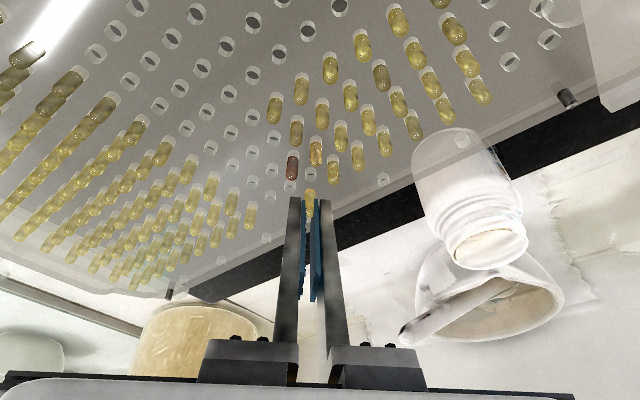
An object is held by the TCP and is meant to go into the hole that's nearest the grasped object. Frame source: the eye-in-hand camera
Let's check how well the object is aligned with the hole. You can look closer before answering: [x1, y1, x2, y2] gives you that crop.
[270, 140, 370, 240]
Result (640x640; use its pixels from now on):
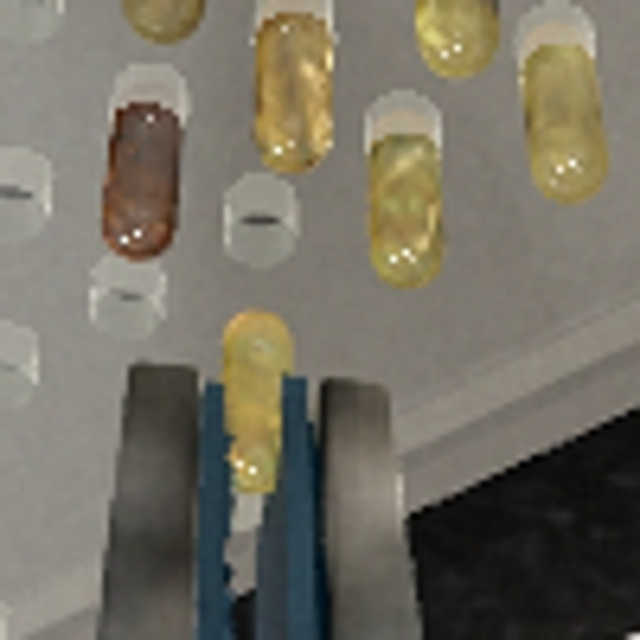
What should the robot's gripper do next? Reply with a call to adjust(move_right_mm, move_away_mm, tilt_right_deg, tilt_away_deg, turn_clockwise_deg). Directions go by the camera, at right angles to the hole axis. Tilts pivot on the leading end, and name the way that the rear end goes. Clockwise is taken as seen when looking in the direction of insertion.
adjust(0.0, -5.1, 0, 0, 0)
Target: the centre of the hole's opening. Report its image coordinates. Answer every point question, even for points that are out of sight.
(259, 241)
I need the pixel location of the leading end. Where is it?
(257, 319)
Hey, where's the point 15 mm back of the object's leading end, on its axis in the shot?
(254, 445)
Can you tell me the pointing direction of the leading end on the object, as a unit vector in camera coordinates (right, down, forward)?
[0.00, -0.72, 0.70]
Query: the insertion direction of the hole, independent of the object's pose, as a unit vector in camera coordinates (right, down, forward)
[0.00, -0.72, 0.69]
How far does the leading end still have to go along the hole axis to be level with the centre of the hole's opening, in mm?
4.7 mm
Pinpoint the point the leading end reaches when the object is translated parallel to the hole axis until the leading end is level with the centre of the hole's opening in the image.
(258, 282)
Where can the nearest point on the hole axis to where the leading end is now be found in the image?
(258, 277)
